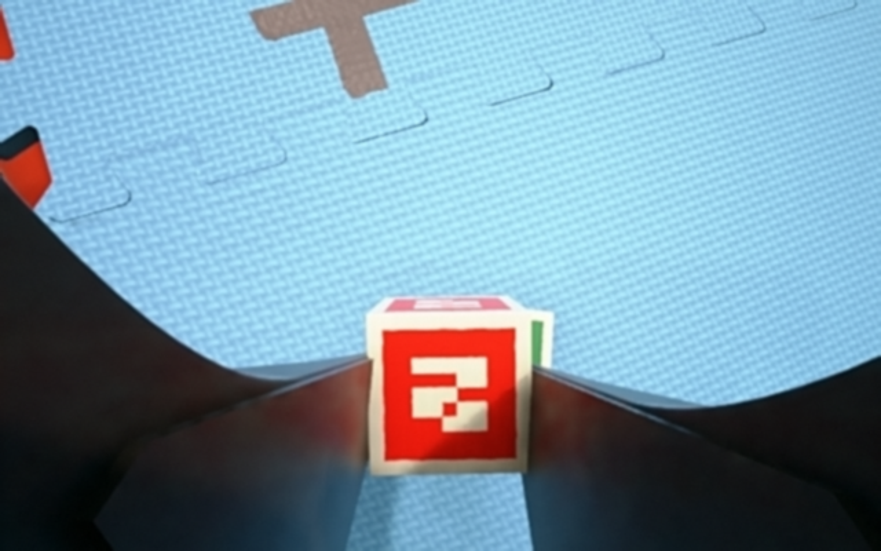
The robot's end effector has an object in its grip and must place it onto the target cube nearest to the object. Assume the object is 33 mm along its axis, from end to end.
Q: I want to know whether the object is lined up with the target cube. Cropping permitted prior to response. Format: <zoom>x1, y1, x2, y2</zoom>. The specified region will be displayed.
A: <zoom>210, 131, 630, 551</zoom>
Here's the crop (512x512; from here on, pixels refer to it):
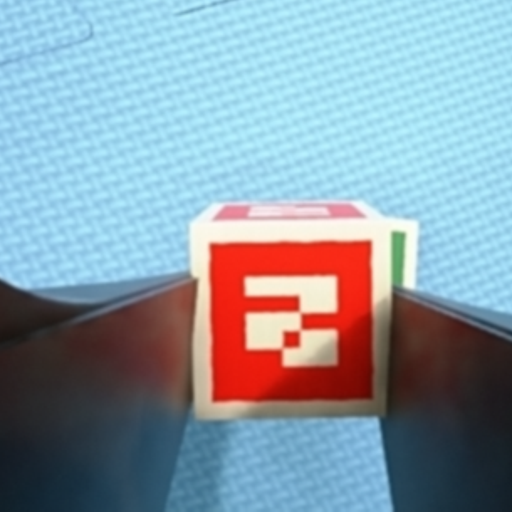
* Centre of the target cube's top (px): [354, 277]
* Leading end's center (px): [288, 276]
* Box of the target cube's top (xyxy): [284, 206, 418, 349]
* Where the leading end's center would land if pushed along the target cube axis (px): [275, 277]

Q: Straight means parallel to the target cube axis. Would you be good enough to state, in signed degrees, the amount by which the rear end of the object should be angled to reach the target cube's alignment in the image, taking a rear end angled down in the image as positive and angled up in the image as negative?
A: -13°

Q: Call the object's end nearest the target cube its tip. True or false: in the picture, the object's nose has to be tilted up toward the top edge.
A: False

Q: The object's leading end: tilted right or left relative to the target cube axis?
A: Right

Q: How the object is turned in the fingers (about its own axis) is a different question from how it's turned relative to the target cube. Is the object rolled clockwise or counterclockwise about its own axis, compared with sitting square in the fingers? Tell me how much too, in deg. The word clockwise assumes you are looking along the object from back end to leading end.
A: Counterclockwise, 5°

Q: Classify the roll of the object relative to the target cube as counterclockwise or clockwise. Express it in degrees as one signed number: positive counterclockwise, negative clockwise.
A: 8
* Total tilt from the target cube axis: 16°
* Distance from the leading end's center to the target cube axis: 20 mm
